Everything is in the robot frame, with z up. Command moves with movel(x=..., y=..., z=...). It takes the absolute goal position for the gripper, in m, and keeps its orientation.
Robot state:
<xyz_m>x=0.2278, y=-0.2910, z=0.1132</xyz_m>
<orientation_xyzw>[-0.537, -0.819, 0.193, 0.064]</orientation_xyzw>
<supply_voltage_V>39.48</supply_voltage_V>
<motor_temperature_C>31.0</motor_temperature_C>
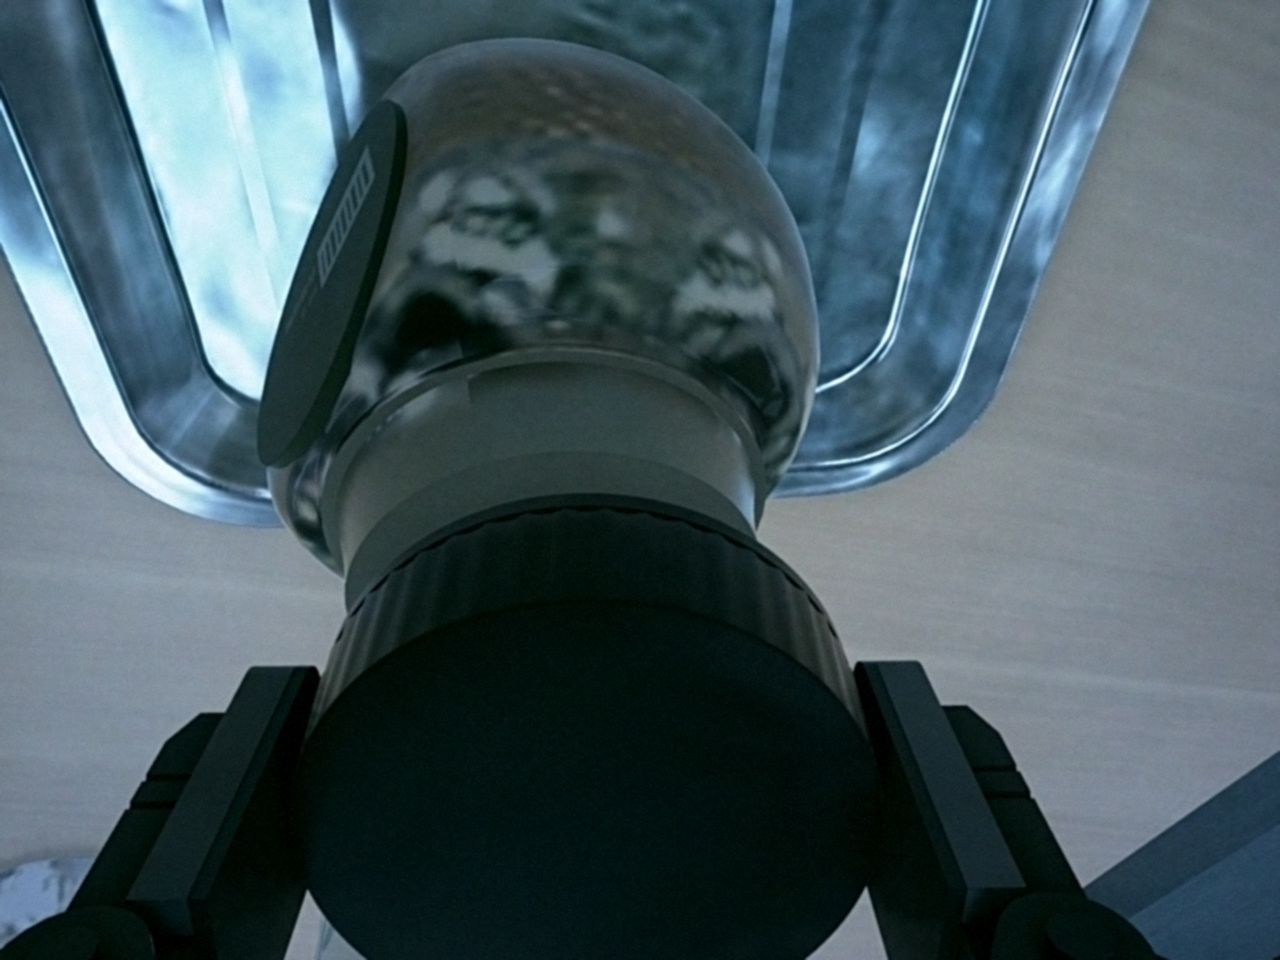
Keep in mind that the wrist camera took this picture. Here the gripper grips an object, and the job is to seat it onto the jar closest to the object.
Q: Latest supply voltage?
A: 39.48 V
